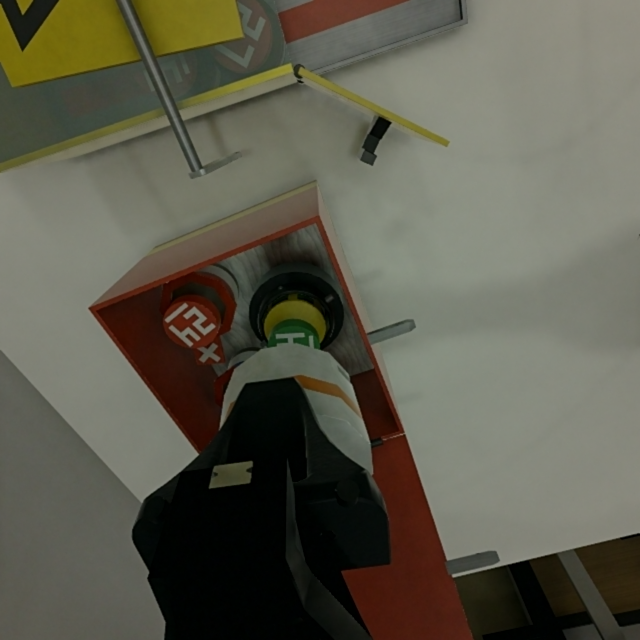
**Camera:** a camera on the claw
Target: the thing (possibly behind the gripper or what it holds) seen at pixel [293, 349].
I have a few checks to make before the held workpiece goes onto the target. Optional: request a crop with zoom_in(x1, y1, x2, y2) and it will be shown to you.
zoom_in(160, 290, 380, 510)
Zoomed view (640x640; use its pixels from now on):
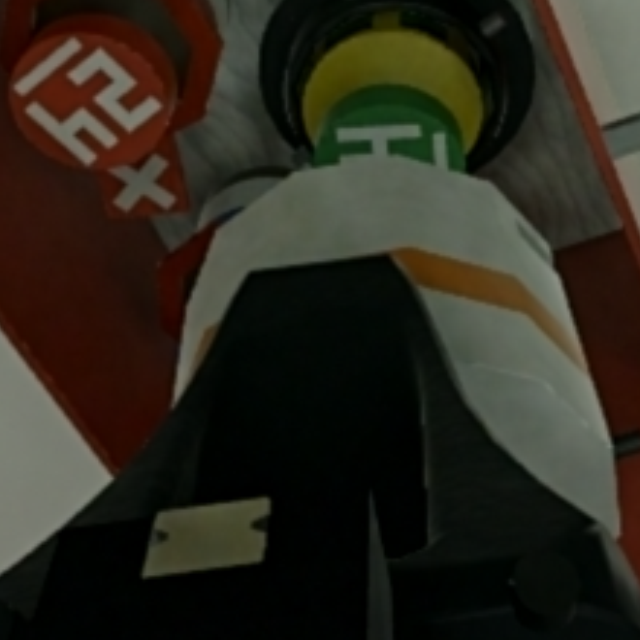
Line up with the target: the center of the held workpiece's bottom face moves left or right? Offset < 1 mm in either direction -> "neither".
neither
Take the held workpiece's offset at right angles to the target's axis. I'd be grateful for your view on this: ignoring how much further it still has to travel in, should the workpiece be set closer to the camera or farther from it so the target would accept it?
farther
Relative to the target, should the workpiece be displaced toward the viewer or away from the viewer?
Away from the viewer
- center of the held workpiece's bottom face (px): (376, 312)
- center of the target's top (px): (388, 172)
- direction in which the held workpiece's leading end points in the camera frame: [-0.12, -0.46, 0.88]
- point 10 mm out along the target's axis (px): (386, 198)
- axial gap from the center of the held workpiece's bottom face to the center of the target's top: 5.2 cm
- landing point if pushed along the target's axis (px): (387, 155)
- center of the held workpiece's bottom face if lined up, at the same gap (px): (378, 331)
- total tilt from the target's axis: 6°
